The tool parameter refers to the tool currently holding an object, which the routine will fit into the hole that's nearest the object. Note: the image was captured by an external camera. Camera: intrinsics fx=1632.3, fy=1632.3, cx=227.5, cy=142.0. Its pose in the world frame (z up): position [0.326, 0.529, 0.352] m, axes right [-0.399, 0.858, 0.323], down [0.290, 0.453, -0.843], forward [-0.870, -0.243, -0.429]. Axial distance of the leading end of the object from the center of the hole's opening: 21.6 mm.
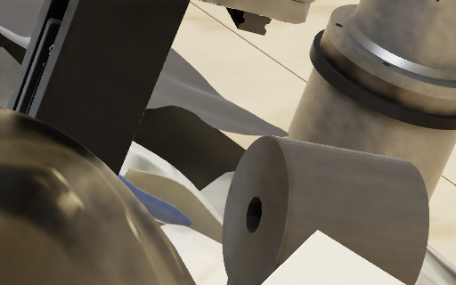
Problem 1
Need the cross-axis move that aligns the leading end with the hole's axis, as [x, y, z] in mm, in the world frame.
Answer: [-4.5, -3.8, 3.1]
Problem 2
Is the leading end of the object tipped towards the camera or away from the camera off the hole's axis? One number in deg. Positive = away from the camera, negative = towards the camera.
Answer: 7
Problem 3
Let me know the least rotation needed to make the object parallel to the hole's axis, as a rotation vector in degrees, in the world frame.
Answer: [11, 10, 1]
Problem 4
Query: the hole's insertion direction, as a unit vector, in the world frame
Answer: [-0.64, 0.77, 0.00]
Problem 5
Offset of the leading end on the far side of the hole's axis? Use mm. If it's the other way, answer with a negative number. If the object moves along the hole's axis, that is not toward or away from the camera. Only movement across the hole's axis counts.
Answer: -3.5
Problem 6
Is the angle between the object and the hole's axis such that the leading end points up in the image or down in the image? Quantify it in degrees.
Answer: down, 13°
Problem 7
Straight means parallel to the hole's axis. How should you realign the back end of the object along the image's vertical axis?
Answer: Tilt it down
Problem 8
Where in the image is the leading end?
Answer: [189, 223]
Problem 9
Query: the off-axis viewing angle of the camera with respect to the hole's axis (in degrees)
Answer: 67°
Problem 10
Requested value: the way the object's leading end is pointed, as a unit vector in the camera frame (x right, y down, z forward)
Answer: [0.80, 0.38, 0.46]
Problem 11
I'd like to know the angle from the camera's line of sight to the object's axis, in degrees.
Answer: 63°
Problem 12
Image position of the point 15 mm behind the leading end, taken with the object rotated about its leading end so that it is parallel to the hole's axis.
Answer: [143, 216]
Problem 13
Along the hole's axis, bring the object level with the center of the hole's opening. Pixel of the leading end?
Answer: [255, 233]
